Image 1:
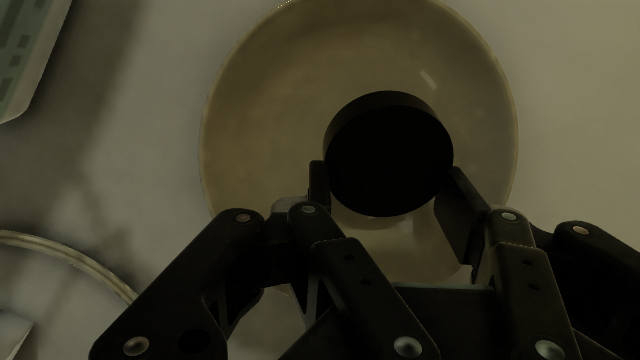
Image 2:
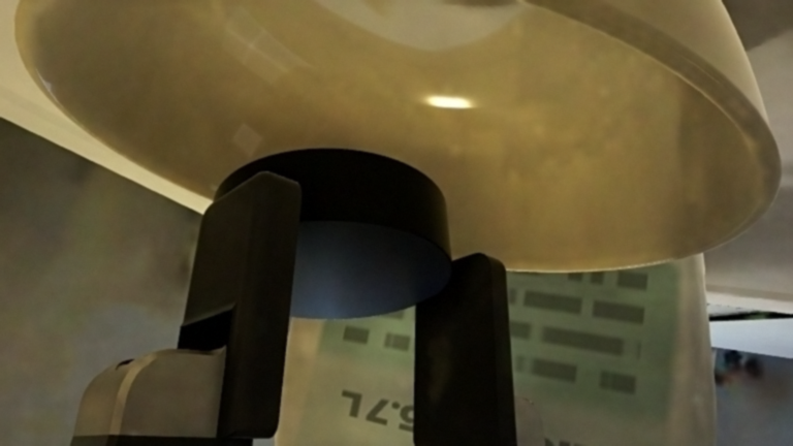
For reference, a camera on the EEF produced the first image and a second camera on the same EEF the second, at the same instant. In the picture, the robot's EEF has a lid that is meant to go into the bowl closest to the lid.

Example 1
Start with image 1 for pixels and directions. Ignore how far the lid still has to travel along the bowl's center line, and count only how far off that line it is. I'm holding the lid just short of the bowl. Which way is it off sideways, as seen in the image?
Right.
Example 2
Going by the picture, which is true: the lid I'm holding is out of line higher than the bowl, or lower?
higher
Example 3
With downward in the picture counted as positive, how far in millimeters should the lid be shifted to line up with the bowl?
+6.0 mm
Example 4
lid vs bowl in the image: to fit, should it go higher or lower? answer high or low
low
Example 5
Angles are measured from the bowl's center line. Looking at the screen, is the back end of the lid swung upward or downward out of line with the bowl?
downward
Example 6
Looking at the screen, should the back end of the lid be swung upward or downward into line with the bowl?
upward
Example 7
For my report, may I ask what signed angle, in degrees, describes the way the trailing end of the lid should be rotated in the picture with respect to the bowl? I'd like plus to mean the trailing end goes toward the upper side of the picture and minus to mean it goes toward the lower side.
+20°
